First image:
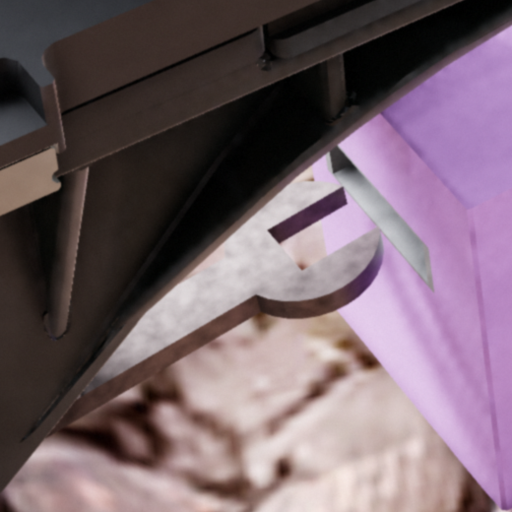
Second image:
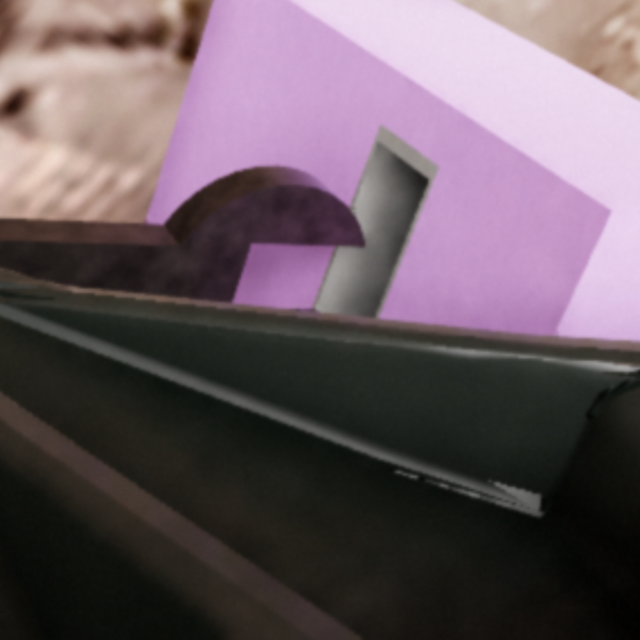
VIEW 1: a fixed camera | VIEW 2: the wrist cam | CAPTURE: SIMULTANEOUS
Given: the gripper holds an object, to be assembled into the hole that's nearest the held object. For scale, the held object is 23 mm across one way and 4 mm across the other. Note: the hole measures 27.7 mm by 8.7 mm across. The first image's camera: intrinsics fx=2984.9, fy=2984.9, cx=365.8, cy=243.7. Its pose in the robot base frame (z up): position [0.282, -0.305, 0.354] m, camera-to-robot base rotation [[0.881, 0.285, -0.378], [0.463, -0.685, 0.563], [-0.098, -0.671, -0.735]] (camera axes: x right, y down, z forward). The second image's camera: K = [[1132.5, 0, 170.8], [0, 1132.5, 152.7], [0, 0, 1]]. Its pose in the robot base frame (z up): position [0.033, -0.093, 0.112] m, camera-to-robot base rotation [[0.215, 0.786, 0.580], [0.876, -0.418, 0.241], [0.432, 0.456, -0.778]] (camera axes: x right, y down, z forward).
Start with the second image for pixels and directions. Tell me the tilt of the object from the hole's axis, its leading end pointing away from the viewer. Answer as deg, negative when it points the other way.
-3.8
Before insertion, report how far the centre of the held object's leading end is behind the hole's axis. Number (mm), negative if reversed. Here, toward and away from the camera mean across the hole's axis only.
0.0
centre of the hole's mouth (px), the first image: [376, 207]
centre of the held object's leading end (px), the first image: [363, 214]
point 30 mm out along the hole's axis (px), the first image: [198, 297]
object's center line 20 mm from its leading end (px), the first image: [247, 281]
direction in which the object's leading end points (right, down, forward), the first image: [0.84, -0.49, 0.25]
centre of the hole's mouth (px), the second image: [357, 277]
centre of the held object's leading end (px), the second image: [340, 279]
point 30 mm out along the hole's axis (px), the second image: [102, 277]
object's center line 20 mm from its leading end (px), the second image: [167, 276]
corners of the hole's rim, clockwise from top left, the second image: [378, 140], [429, 179], [337, 411], [294, 362]
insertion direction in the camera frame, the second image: [0.86, 0.06, 0.51]
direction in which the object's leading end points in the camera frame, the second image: [0.89, 0.06, 0.45]
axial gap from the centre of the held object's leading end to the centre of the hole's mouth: 2.4 mm
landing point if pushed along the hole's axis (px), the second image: [357, 279]
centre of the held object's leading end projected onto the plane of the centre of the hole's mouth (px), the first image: [376, 207]
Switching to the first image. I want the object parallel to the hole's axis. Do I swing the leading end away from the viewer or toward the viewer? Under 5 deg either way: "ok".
ok
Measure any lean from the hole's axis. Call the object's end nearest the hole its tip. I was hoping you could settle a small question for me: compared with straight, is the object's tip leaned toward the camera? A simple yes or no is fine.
Yes
